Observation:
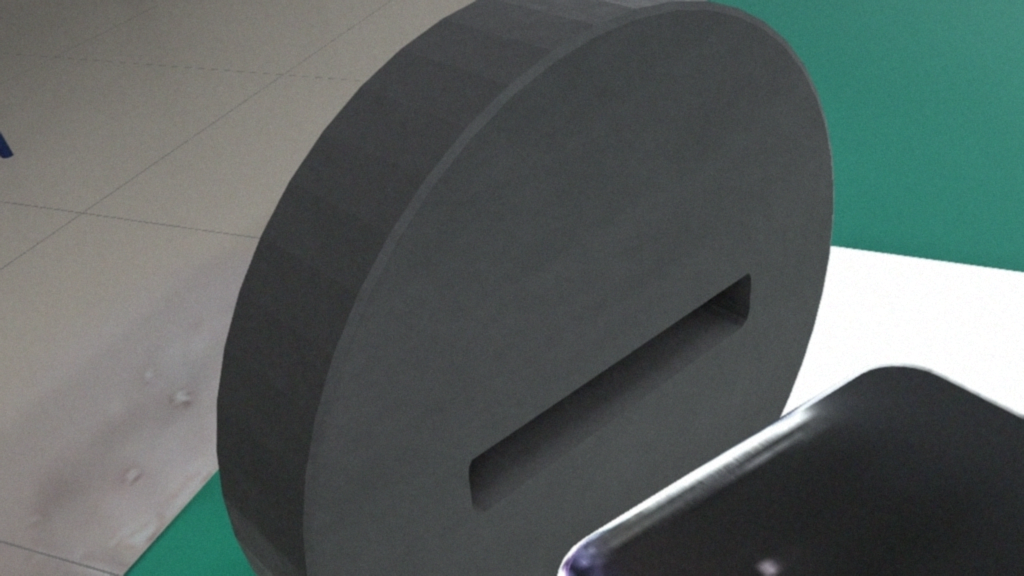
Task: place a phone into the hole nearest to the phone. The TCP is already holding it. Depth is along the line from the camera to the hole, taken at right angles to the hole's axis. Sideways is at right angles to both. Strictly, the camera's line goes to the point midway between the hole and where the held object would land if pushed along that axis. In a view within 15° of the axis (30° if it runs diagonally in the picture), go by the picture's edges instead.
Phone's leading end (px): (727, 471)
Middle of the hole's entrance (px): (625, 383)
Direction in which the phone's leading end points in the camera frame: [-0.58, -0.39, 0.72]
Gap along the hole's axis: 35 mm
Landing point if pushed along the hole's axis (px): (565, 378)
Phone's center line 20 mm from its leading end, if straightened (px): (841, 535)
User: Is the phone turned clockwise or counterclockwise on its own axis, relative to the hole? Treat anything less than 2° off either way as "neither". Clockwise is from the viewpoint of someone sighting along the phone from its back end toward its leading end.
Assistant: neither
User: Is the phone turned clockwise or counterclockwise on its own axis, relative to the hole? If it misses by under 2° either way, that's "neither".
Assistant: neither
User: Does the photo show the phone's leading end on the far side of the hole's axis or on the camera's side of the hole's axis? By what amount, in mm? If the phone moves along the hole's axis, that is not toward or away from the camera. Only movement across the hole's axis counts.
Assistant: Camera's side, 18 mm
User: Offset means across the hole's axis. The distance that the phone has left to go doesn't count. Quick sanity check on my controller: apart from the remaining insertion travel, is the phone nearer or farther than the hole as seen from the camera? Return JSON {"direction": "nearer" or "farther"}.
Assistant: {"direction": "nearer"}
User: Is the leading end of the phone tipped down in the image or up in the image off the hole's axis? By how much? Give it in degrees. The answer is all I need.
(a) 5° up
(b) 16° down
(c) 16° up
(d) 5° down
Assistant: a
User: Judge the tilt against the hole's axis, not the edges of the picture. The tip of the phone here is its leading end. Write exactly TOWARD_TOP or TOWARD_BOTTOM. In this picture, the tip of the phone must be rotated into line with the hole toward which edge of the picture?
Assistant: TOWARD_BOTTOM
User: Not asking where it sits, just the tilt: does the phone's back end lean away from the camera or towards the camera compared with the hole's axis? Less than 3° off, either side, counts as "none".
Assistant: Towards
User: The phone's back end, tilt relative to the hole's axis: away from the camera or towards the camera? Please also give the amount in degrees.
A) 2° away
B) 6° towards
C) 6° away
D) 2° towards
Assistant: B
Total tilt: 7°
